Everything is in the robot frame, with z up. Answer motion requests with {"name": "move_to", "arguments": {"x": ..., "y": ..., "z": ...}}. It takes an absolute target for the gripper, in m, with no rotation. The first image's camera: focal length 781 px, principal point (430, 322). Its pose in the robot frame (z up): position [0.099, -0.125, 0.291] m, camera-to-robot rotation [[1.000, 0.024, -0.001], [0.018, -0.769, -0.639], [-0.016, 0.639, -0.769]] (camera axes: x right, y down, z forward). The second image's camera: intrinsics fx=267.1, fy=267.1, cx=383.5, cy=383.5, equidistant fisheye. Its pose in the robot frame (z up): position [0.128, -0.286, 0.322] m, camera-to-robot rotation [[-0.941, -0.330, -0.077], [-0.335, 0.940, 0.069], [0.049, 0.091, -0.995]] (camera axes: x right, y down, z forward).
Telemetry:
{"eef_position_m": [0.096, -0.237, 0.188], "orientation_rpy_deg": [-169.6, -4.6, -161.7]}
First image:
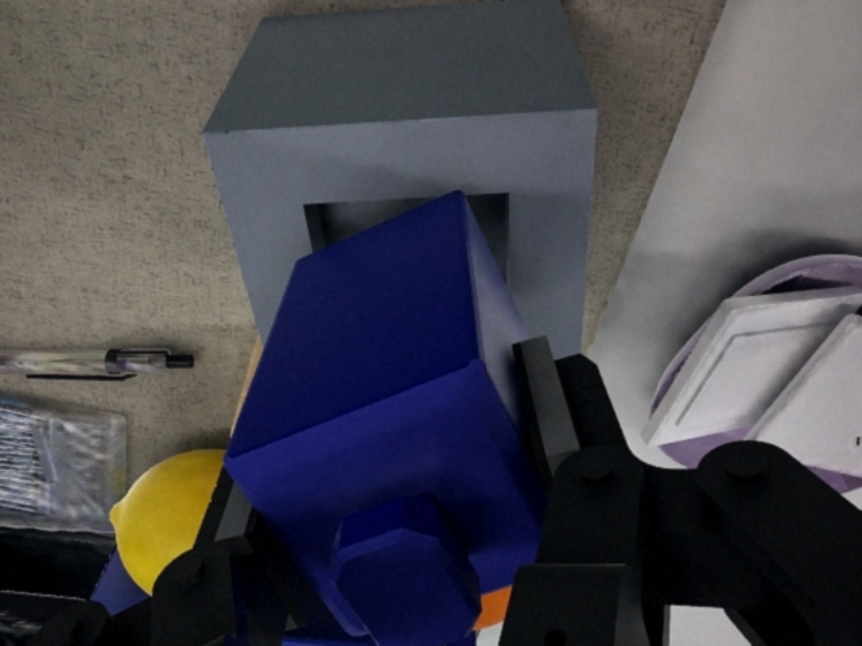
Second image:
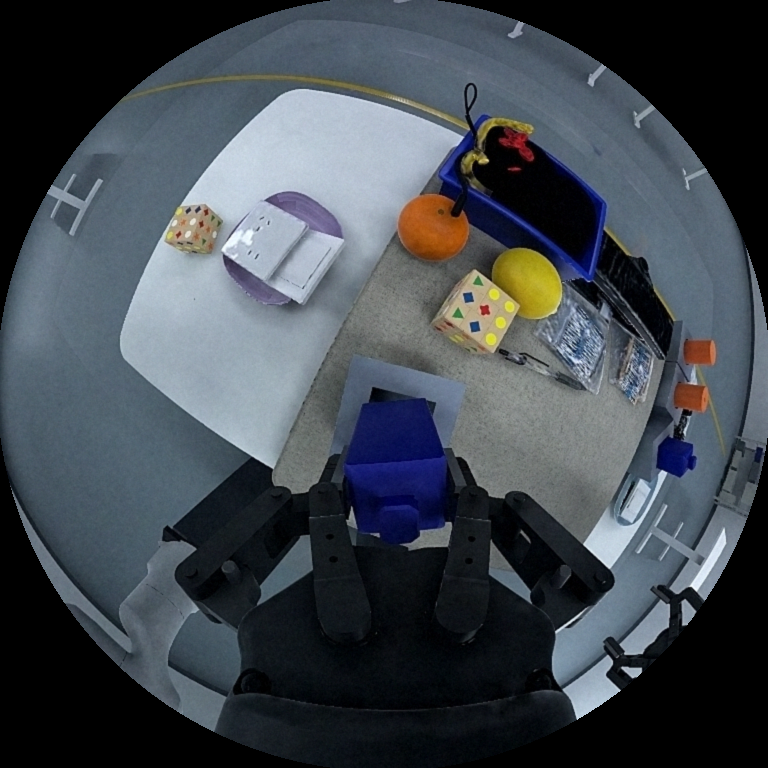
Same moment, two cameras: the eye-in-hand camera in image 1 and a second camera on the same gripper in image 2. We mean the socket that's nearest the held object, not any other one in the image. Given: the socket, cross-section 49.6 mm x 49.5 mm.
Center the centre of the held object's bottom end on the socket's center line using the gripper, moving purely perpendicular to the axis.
{"name": "move_to", "arguments": {"x": 0.095, "y": -0.237, "z": 0.188}}
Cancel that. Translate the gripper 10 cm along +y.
{"name": "move_to", "arguments": {"x": 0.096, "y": -0.137, "z": 0.188}}
